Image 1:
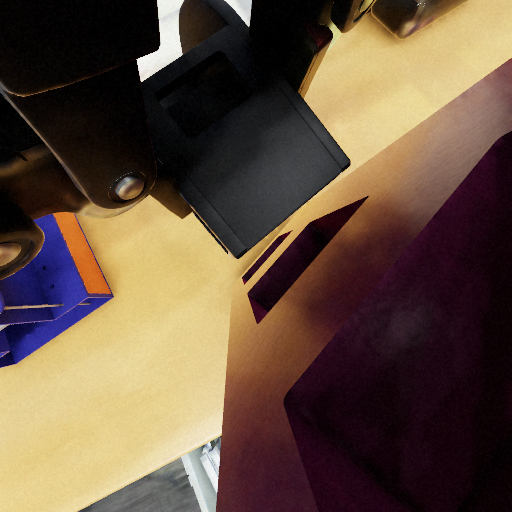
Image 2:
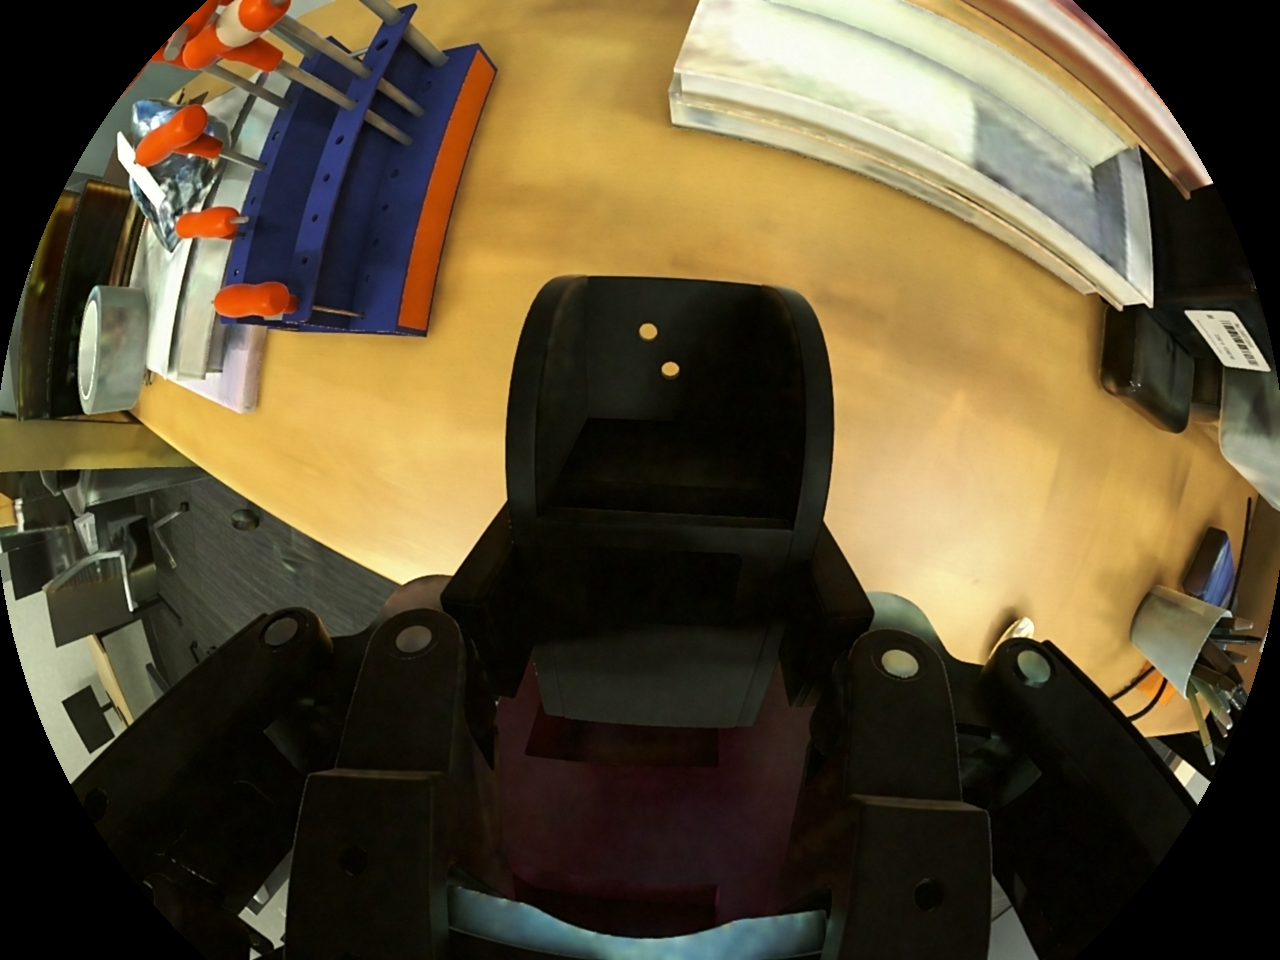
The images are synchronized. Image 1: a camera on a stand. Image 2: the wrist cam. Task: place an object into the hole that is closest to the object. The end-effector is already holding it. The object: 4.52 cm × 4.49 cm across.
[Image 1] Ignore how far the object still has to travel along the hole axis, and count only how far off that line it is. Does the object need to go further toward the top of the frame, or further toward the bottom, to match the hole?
Further toward the bottom

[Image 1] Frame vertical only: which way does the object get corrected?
Toward the bottom

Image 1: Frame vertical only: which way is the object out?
Toward the top

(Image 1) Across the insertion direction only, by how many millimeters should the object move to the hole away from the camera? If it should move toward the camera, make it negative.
-4.8 mm

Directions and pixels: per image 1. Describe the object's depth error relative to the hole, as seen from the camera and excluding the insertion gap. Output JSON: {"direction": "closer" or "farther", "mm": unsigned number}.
{"direction": "farther", "mm": 4.8}

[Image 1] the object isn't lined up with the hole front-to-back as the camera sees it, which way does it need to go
forward, toward the camera

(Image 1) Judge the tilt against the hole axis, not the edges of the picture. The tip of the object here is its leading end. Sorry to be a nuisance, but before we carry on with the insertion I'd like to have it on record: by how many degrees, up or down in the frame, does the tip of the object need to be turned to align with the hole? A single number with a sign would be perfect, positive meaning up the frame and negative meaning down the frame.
+8°

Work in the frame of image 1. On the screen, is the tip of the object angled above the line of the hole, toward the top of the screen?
No
